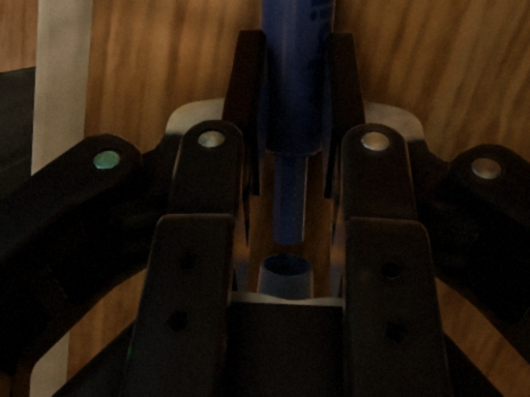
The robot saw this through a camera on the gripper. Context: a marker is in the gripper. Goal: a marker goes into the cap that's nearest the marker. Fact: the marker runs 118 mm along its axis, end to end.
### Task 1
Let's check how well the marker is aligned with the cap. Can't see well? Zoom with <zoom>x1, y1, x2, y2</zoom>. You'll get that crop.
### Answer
<zoom>190, 120, 360, 290</zoom>
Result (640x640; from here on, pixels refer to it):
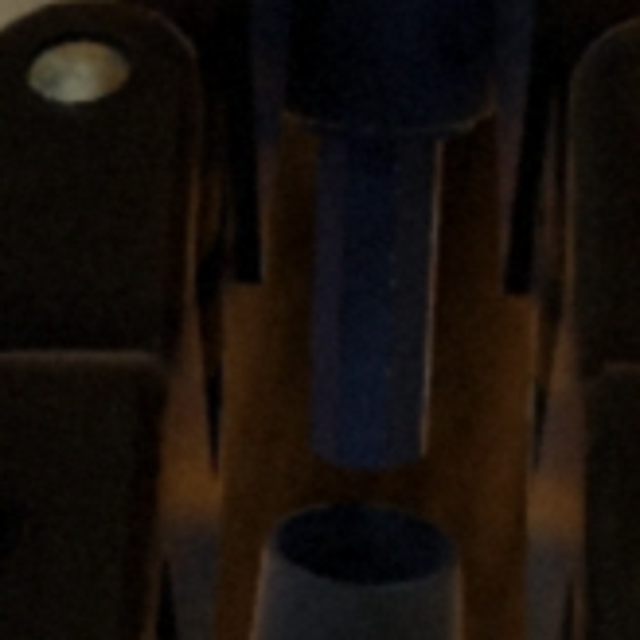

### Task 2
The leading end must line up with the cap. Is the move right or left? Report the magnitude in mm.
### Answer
right, 0.1 mm

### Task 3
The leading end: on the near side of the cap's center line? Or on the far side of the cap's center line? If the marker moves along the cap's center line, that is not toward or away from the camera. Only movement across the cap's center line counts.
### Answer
far side

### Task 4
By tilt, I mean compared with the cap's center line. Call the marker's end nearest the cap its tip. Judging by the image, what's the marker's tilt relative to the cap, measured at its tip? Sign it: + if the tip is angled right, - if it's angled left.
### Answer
2°

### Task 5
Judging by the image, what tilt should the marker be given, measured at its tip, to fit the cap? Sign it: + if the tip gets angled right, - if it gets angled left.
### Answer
-2°

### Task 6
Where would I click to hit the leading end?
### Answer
x=368, y=445

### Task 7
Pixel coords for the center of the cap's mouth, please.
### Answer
x=363, y=543

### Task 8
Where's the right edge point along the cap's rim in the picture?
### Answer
x=452, y=550

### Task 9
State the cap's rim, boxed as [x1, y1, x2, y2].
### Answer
[275, 504, 450, 585]

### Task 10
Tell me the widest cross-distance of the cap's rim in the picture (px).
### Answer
176 px

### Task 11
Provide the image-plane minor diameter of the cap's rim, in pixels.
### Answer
78 px

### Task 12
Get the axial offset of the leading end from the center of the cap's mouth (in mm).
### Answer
7.3 mm

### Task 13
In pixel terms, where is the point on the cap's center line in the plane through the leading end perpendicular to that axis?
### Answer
x=369, y=455

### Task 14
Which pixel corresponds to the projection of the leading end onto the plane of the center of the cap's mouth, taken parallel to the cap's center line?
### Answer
x=361, y=532
